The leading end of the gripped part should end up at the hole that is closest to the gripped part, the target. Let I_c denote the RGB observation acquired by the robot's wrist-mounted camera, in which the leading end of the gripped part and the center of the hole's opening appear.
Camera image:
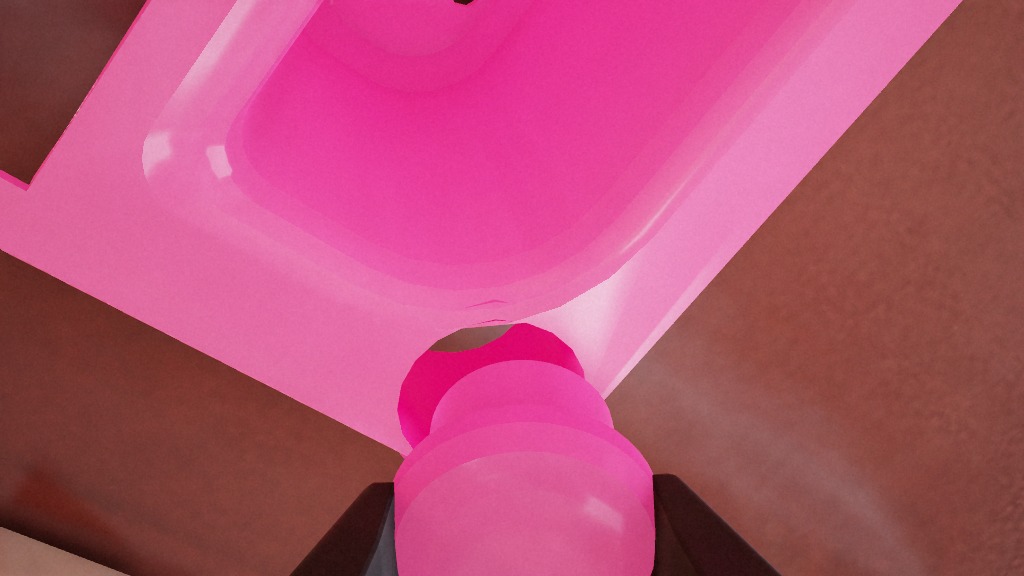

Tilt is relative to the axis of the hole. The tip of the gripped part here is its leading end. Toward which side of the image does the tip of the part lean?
Right
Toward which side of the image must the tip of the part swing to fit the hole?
Left
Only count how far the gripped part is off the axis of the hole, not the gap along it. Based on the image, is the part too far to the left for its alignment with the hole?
No
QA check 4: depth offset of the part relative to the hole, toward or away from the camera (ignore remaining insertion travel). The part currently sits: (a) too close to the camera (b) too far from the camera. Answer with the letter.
b
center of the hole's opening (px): [493, 401]
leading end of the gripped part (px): [521, 436]
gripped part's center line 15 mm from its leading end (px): [524, 522]
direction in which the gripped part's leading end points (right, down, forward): [-0.01, -0.49, 0.87]
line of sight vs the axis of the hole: 36°
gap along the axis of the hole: 0.0078 m
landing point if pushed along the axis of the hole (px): [509, 400]
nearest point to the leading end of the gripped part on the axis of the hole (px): [505, 437]
